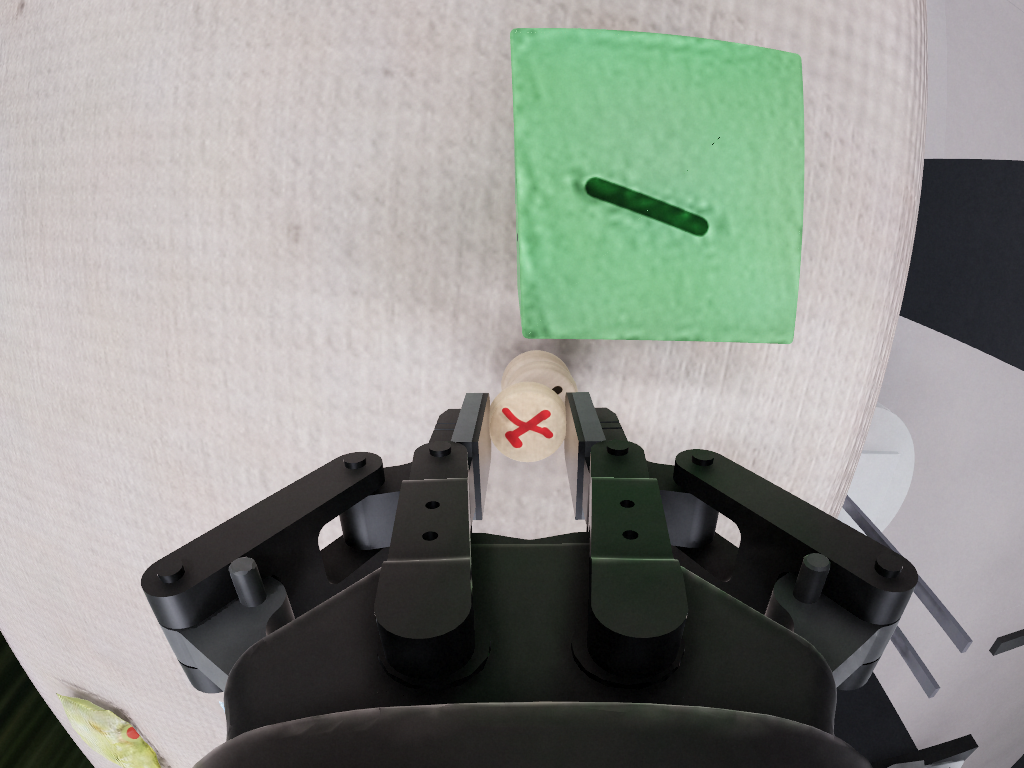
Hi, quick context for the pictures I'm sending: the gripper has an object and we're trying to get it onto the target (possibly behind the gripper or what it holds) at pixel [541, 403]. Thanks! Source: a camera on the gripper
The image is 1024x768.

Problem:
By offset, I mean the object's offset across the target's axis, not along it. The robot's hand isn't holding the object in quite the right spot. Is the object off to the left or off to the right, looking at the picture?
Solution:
It's off to the left.
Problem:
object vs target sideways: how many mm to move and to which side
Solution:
4.6 mm, right
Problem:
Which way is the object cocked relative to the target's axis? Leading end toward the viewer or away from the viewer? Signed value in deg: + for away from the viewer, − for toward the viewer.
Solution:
+1
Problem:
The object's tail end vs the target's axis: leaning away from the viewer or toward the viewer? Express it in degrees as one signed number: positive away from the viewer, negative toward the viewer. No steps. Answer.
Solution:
-1
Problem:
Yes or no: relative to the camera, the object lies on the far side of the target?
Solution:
Yes
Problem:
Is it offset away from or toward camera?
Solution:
Away
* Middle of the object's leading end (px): (527, 415)
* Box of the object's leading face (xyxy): [490, 380, 565, 449]
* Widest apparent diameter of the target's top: 72 px
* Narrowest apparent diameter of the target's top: 66 px
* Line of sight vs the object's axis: 23°
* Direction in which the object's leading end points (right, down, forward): [0.02, -0.33, 0.94]
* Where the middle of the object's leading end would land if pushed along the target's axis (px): (527, 408)
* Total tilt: 1°
